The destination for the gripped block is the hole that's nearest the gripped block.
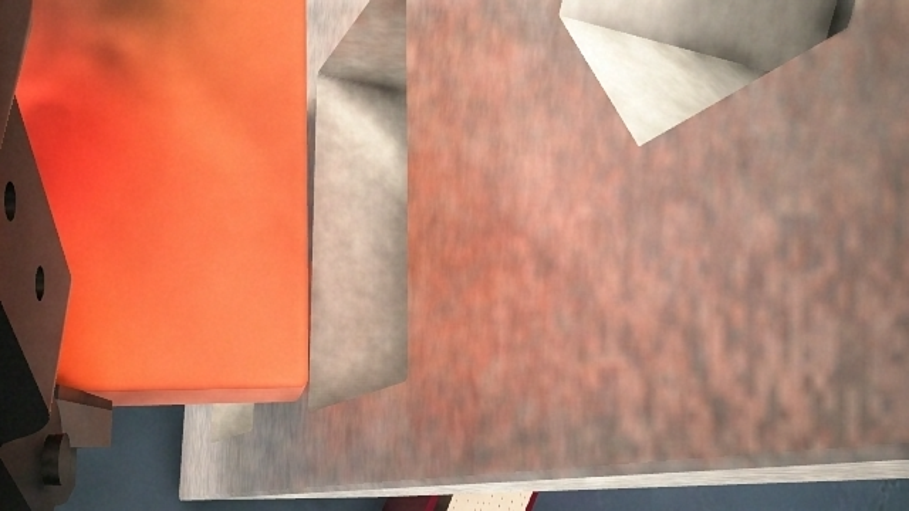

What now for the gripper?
Tilt the gripped block's back end 6.6° toward the top of the picture and 12.7° toward the viewer, pivoting on its leading end. Roll it 3.2° anticlockwise, as seen from its back end. Shift the gripped block 2.0 mm toward the top of the picture and 4.1 mm toward the viewer. Then push it straight in.

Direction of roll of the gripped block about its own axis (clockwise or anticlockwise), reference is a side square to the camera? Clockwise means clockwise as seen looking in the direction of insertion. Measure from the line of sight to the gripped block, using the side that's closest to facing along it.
Anticlockwise

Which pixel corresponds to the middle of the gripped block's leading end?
(305, 203)

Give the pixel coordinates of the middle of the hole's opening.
(353, 197)

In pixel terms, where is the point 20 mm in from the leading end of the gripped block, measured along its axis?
(168, 200)

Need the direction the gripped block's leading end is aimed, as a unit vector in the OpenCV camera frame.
[0.98, 0.01, 0.22]

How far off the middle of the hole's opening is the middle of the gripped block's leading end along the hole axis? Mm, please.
6.2 mm

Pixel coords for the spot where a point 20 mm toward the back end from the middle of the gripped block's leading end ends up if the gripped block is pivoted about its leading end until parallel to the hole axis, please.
(169, 185)

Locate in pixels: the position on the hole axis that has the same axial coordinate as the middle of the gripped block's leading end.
(314, 191)

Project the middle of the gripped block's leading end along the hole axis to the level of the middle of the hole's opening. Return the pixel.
(343, 208)

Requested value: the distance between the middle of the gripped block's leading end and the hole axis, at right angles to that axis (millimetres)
4.6
